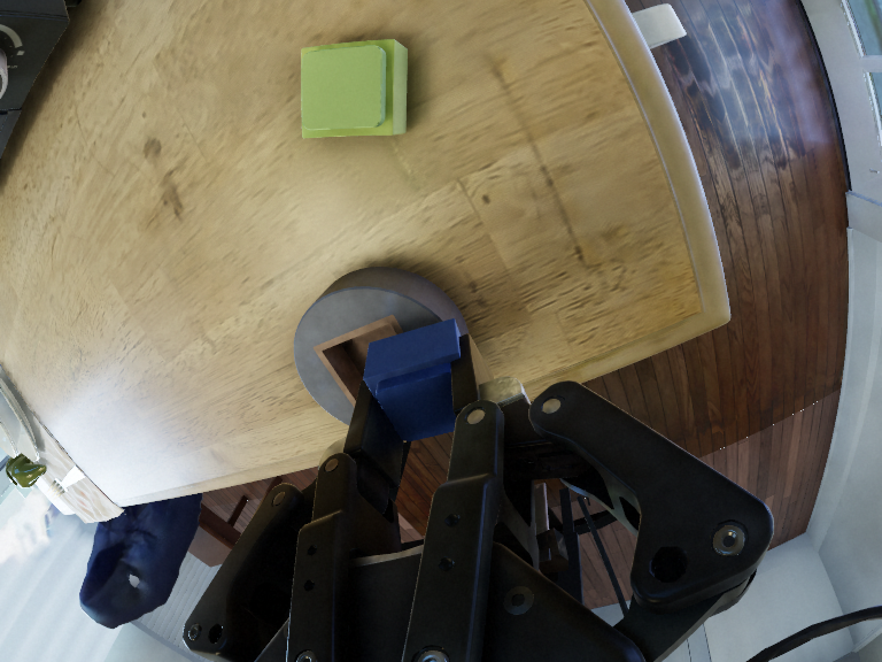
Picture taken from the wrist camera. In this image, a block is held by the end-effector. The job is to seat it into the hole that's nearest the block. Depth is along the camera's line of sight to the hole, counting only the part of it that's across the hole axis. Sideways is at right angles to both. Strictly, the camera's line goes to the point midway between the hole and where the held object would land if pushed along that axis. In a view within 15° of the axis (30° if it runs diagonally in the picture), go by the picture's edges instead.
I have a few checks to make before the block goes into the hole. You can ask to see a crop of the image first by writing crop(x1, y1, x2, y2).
crop(270, 210, 650, 590)
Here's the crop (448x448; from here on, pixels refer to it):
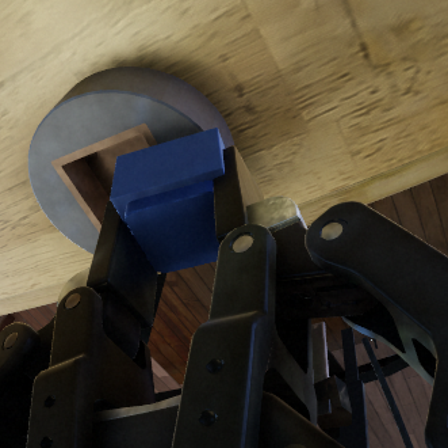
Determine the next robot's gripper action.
Tilt the block's back end 12° left, pivoting on its leading end. Roll it 9° counterclockwise, as seen from its back end. Shift the block 17 mm left and 16 mm away from the camera. Then push it straight in.
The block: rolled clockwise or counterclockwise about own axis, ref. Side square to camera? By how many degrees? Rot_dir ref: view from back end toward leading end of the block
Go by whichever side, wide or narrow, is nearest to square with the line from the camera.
18° counterclockwise
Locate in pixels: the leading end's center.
[183, 181]
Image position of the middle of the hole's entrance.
[124, 190]
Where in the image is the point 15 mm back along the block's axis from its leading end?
[183, 214]
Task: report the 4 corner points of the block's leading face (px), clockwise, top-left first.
[116, 156], [217, 126], [245, 203], [154, 227]
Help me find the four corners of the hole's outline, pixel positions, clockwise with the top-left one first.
[60, 165], [141, 133], [189, 214], [110, 237]
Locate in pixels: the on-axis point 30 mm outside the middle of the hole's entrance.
[97, 248]
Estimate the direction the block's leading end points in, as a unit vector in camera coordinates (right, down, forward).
[-0.04, -0.57, 0.82]
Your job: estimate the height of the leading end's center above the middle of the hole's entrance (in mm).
5
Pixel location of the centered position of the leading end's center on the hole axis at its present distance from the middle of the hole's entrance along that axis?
[120, 198]
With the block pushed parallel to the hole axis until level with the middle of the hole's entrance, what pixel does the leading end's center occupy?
[185, 172]
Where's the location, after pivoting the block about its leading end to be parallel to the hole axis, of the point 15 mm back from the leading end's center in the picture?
[174, 210]
